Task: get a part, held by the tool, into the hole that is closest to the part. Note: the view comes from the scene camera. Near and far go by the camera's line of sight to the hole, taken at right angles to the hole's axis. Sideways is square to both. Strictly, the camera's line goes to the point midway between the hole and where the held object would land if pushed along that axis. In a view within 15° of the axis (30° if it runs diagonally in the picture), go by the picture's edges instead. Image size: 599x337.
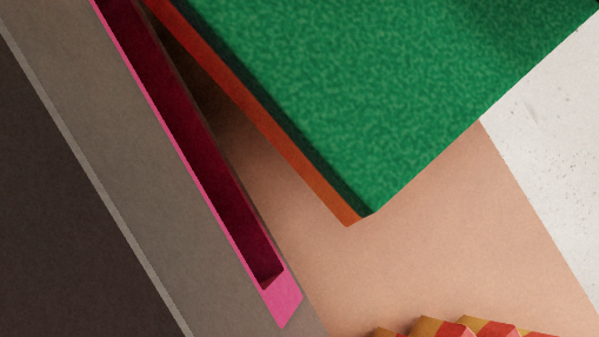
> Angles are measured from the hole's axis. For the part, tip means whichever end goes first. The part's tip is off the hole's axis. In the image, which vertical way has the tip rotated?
Down
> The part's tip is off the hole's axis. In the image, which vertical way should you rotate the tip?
Up
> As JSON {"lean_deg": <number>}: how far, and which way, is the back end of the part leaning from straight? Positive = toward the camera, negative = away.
{"lean_deg": -28}
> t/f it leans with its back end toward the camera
false
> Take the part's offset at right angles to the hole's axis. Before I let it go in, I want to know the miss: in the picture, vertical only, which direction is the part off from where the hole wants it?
Up
